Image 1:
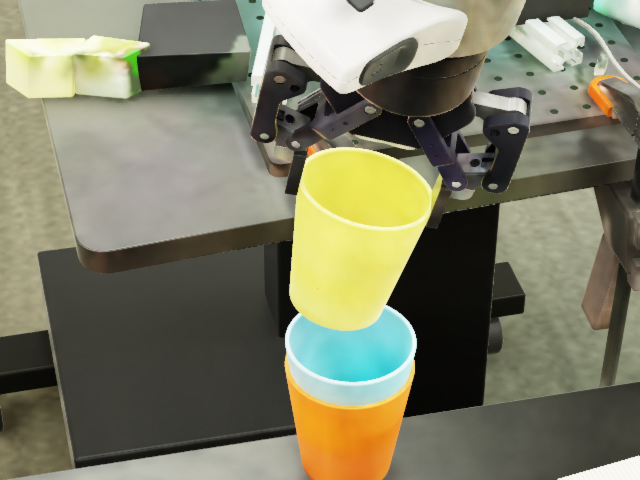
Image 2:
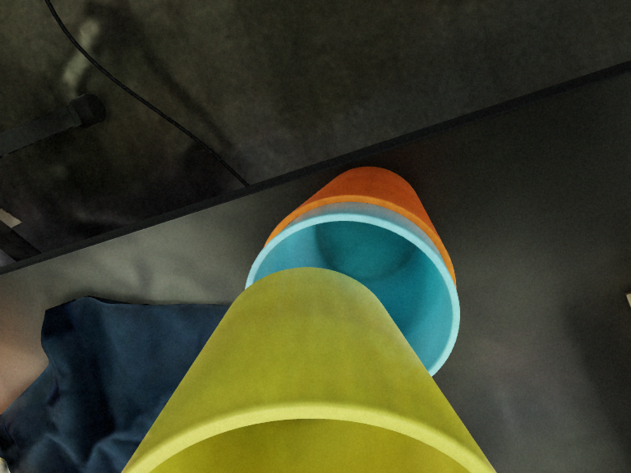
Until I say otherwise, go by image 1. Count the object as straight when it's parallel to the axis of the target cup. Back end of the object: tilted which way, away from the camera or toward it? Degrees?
Away from the camera, 3°

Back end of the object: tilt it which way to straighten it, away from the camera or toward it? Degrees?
Toward the camera, 3°

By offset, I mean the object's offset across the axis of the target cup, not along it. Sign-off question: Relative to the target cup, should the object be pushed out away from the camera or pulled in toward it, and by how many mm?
In toward the camera, 4.3 mm

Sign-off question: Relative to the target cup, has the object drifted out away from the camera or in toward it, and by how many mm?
Out away from the camera, 4.3 mm

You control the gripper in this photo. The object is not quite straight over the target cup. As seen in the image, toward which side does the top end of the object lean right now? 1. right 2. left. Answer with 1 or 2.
1

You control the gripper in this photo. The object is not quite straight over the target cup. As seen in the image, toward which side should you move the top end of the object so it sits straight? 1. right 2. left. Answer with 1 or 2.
2

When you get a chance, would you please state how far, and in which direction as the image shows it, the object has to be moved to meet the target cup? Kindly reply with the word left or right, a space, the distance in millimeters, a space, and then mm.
right 10.1 mm

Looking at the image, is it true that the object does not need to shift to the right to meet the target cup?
No

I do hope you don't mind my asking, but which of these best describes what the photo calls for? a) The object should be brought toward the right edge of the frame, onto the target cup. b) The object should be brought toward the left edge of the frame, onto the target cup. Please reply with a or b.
a
